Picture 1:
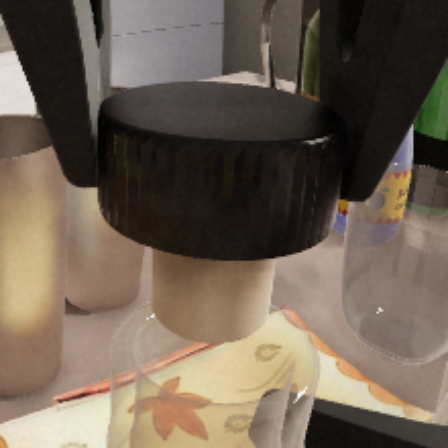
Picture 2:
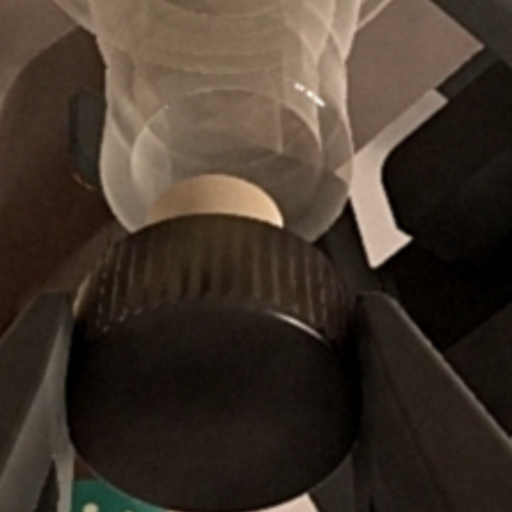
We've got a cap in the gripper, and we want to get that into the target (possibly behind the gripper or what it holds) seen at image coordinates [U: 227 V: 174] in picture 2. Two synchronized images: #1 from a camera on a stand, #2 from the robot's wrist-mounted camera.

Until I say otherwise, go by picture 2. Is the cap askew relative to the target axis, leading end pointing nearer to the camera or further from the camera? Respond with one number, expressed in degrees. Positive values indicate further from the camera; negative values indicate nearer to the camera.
1
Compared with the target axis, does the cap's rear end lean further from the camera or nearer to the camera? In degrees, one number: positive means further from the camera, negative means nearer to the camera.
-1
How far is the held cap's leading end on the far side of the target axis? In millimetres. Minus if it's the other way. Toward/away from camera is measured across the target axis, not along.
1.8
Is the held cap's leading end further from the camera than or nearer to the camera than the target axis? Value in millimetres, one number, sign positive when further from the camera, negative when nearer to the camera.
1.8
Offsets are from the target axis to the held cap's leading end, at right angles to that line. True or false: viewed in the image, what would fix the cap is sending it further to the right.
True
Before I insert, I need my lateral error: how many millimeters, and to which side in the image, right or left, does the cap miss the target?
1.6 mm, left
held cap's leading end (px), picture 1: x=209, y=311
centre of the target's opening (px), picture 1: x=216, y=346
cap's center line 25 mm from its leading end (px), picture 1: x=221, y=125
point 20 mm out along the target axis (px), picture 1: x=228, y=215
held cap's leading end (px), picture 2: x=213, y=224
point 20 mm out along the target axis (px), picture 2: x=229, y=295
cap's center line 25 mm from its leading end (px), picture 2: x=213, y=398
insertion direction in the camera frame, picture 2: [0.01, -0.47, 0.88]
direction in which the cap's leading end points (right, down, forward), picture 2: [0.01, -0.46, 0.89]
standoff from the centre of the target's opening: 6.9 mm
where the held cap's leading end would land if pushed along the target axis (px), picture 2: x=213, y=186
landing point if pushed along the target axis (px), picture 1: x=205, y=353
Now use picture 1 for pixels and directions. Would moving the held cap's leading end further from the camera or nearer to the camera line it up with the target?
further
